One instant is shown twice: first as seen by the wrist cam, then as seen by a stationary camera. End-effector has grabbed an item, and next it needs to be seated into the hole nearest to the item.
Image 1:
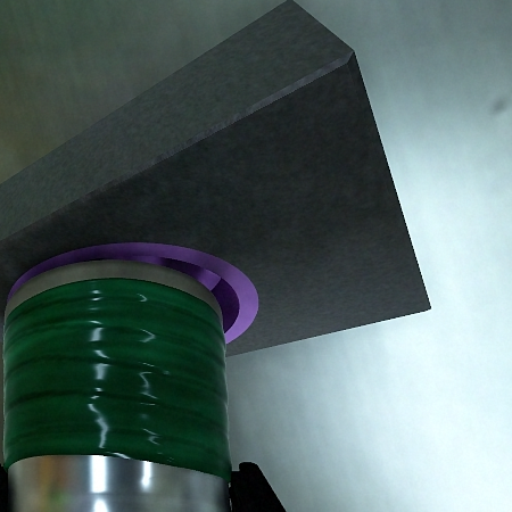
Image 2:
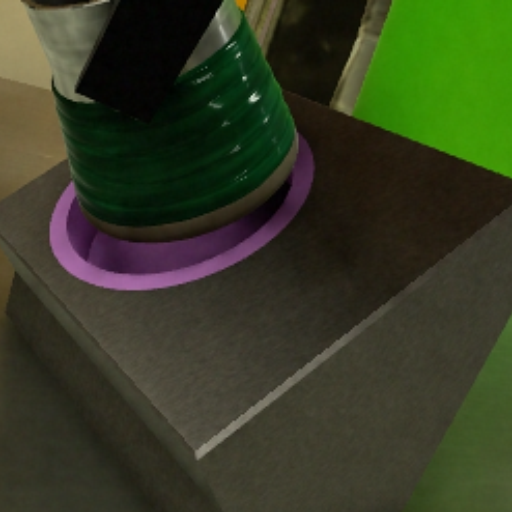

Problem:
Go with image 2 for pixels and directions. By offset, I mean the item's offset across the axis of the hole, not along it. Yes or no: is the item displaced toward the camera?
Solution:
No
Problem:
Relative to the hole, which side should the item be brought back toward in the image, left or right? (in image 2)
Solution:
Left
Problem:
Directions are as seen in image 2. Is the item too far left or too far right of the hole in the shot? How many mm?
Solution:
Right, 4.4 mm
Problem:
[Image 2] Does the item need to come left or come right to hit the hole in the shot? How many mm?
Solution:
Left, 4.4 mm
